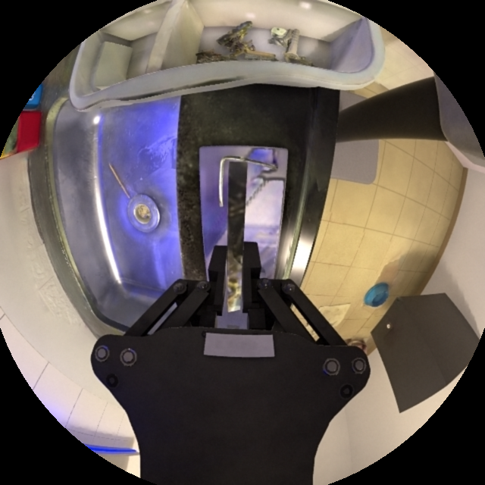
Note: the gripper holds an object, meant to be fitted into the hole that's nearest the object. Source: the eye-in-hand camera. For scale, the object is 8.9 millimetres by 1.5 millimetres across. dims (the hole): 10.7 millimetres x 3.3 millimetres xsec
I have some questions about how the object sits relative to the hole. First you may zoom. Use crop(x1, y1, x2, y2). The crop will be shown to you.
crop(190, 260, 290, 360)
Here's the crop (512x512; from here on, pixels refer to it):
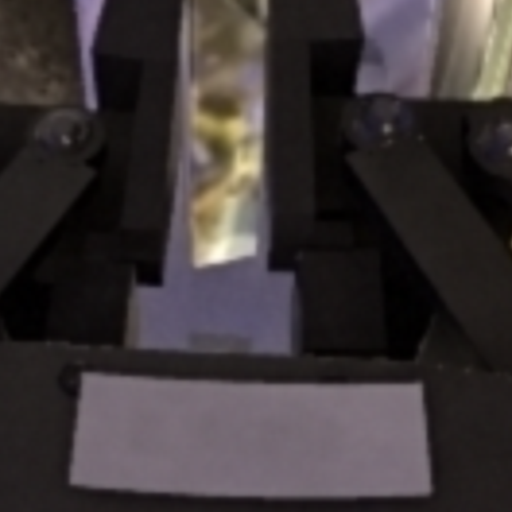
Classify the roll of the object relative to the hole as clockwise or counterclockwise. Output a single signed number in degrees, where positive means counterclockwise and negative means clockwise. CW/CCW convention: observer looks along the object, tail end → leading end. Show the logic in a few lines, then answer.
Across its leading end, its midline runs from [192, 265] to [255, 251]
Matched to the hole, that would run from [191, 254] to [257, 261]
So it's rolled about 25° counterclockwise
=> 25
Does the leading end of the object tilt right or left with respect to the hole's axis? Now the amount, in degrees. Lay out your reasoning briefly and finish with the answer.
Leading end at [224, 258]
30 mm back along its center line: [227, 86]
If it were straight, that would be at [217, 86]
The difference has a component of 10.4 px right
At about 8.78 px/mm, that's 10.4 / 8.78 = 1.2 mm
Its tail end leans asin(1.2 / 30) = 2° that way, so its leading end points left
=> left, 2°
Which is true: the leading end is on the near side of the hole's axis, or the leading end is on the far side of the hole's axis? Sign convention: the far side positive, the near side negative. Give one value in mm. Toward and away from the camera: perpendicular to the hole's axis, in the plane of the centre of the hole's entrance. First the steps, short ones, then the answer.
Leading end at [224, 258], hole at [219, 342]
Gap along the axis ≈ 28.2 mm
Pushed straight in, it lands at [229, 372]
Its miss has a component of 30.6 px to the near side
Scale that way ≈ 5.01 px/mm
Offset = 30.6 / 5.01 = 6.1 mm
=> -6.1
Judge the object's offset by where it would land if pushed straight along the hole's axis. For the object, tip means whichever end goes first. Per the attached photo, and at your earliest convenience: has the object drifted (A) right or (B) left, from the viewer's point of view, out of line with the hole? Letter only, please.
A
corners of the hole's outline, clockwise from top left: [188, 331], [254, 337], [251, 353], [184, 347]
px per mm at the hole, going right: 6.2
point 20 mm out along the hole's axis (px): [215, 264]
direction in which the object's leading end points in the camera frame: [-0.04, 0.89, 0.46]
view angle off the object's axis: 41°
